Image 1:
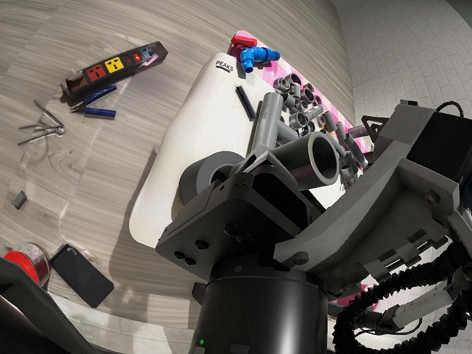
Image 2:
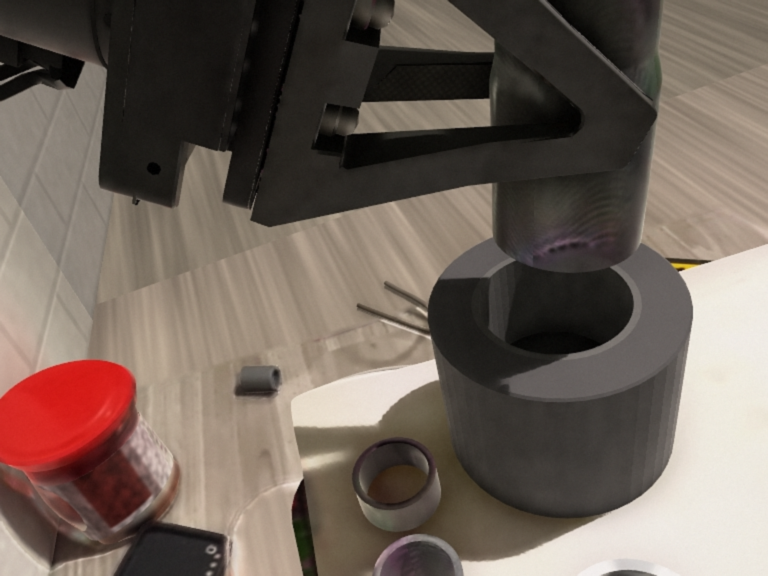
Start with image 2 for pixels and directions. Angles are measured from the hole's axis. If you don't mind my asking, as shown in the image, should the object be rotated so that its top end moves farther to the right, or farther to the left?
Its top end should move 3° farther to the left.
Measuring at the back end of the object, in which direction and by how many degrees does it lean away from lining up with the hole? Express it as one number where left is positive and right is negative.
-3°
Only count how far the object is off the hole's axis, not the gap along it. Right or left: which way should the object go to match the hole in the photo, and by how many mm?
Left, 3.5 mm
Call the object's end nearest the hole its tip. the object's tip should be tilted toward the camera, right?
no
